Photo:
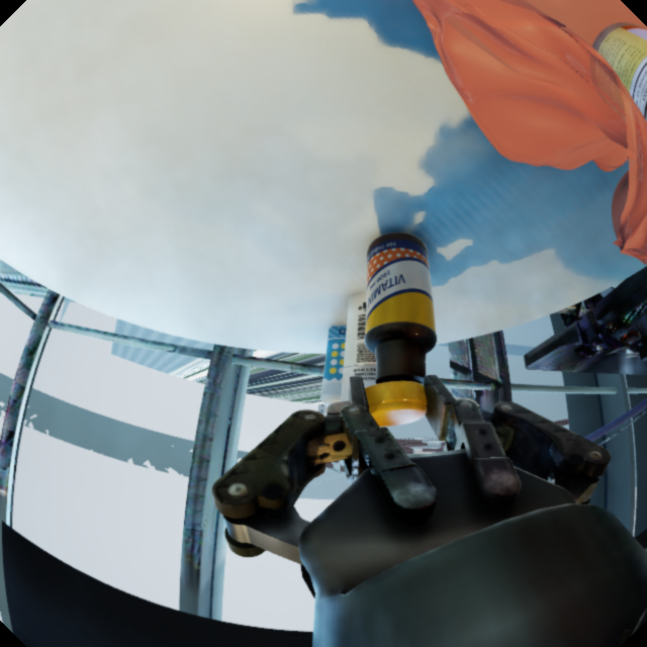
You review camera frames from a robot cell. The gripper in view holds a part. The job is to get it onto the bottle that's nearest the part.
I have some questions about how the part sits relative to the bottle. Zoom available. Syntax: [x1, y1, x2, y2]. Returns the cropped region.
[310, 320, 460, 470]
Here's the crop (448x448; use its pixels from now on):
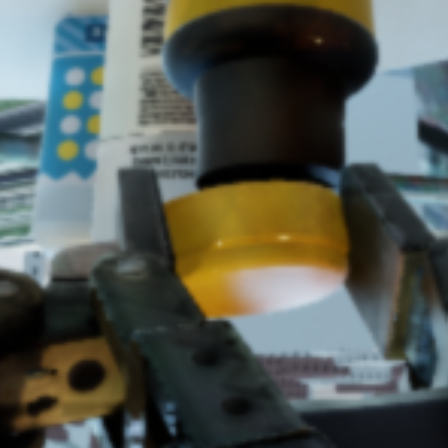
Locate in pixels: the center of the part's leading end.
(241, 219)
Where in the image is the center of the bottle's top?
(270, 185)
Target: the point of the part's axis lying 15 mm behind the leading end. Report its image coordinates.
(249, 293)
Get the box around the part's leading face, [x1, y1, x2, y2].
[139, 181, 342, 251]
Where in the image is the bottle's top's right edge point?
(346, 185)
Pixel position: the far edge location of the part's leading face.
(243, 249)
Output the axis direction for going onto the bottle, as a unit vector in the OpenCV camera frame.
[0.10, -0.89, 0.44]
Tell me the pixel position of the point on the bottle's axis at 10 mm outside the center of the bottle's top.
(269, 232)
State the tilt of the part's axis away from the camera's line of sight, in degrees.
71°
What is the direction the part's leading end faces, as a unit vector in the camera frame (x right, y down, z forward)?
[-0.01, -0.84, 0.54]
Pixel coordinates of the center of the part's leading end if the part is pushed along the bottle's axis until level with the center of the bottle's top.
(242, 172)
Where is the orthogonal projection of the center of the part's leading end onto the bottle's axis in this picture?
(269, 230)
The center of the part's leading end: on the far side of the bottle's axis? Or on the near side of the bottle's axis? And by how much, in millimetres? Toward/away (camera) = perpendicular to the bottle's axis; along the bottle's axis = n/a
Can't tell exactly from this view: somewhere between 10.0 mm to the near side and 0.0 mm. A closer look or another angle would help.
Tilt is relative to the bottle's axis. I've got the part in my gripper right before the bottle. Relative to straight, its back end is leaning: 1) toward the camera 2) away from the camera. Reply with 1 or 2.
1
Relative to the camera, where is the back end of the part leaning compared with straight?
Toward the camera
